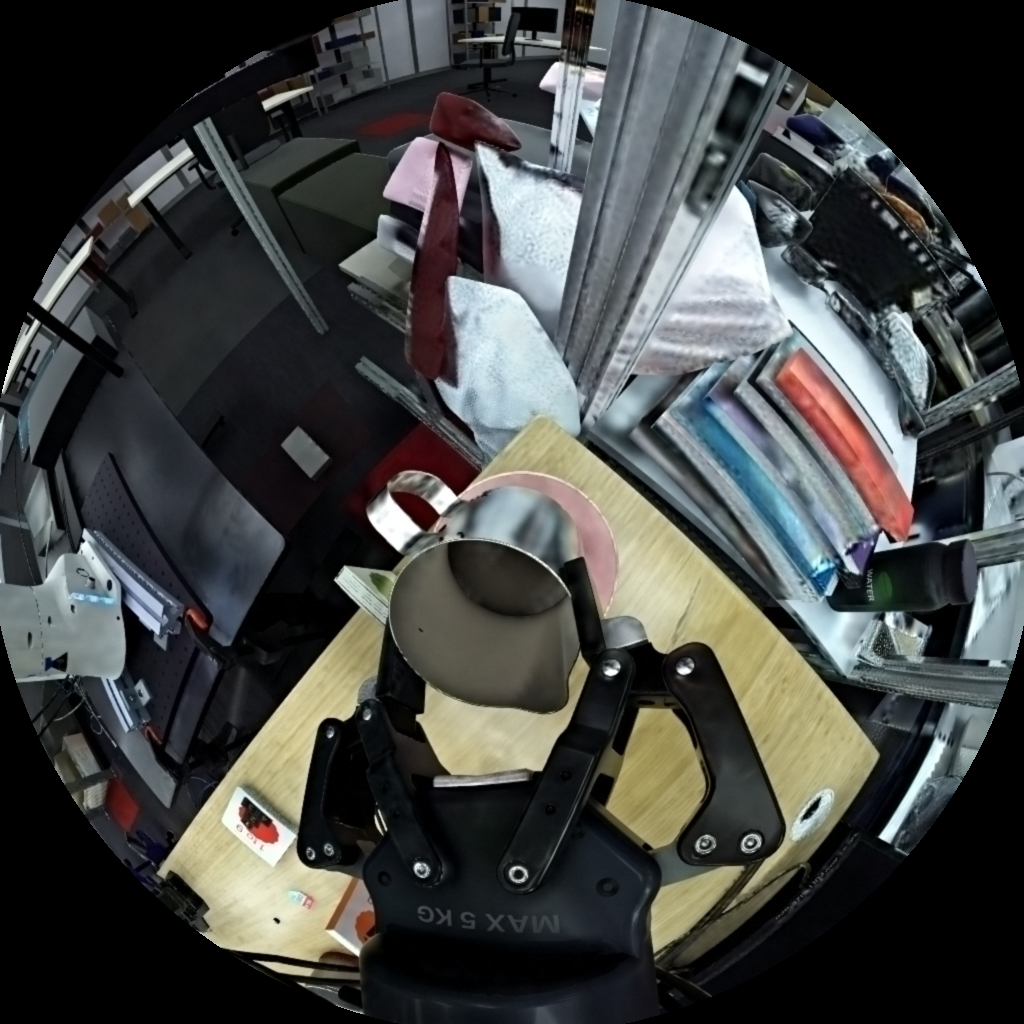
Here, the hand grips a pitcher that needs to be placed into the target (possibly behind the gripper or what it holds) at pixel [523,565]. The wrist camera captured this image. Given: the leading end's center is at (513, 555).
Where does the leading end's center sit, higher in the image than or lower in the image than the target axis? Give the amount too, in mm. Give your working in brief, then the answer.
Leading end at (513, 555), target at (523, 565)
Gap along the axis ≈ 29.8 mm
Pushed straight in, it lands at (512, 559)
Its miss has a component of 6.3 px up in the image
Scale that way ≈ 1.57 px/mm
Offset = 6.3 / 1.57 = 4.0 mm
Final answer: Higher, 4.0 mm
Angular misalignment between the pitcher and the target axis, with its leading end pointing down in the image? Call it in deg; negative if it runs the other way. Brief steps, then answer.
Leading end at (513, 555)
50 mm back along its center line: (497, 593)
If it were straight, that would be at (516, 546)
The difference has a component of 47.0 px down in the image
At about 2.37 px/mm, that's 47.0 / 2.37 = 19.8 mm
Its tail end leans asin(19.8 / 50) = 23° that way, so its leading end points up in the image
Final answer: -23
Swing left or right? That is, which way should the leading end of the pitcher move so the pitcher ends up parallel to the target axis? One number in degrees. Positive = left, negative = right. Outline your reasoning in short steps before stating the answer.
Leading end at (513, 555)
50 mm back along its center line: (497, 593)
If it were straight, that would be at (516, 546)
The difference has a component of 19.2 px left
At about 2.38 px/mm, that's 19.2 / 2.38 = 8.1 mm
Its tail end leans asin(8.1 / 50) = 9° that way, so its leading end points right
Final answer: 9
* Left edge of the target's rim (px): (428, 564)
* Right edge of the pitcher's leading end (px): (583, 558)
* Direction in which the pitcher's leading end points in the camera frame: [0.14, -0.21, 0.97]
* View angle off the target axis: 4°
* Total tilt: 25°
